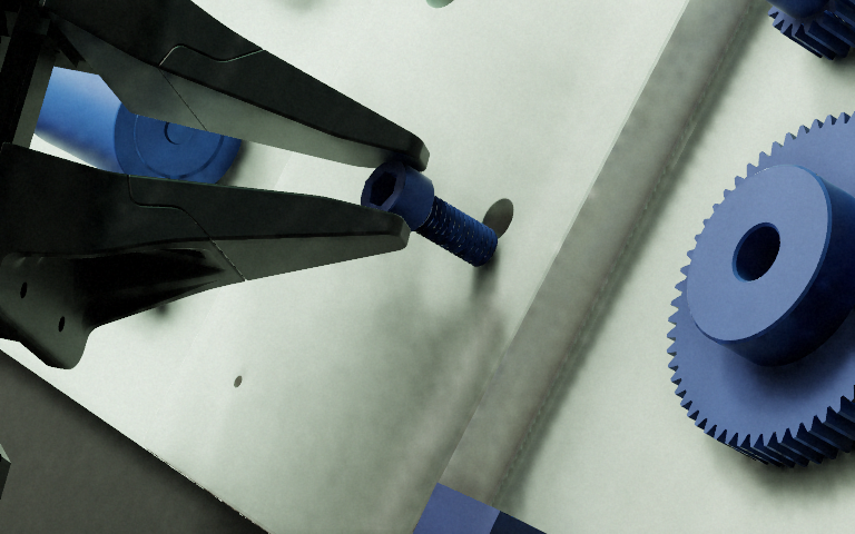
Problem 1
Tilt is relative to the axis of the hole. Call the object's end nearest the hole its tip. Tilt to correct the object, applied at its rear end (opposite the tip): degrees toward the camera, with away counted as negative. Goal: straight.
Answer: -3.6°

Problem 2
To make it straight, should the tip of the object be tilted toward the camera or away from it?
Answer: The tip should be tilted 3.6° toward the camera.

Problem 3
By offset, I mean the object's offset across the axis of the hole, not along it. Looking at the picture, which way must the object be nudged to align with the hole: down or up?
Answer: Up

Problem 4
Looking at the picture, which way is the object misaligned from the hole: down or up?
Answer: Down

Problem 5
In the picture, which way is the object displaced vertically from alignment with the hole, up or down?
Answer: Down

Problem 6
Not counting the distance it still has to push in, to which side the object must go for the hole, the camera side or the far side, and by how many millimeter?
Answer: To the far side, 2.4 mm.

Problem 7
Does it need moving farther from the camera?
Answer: Yes.
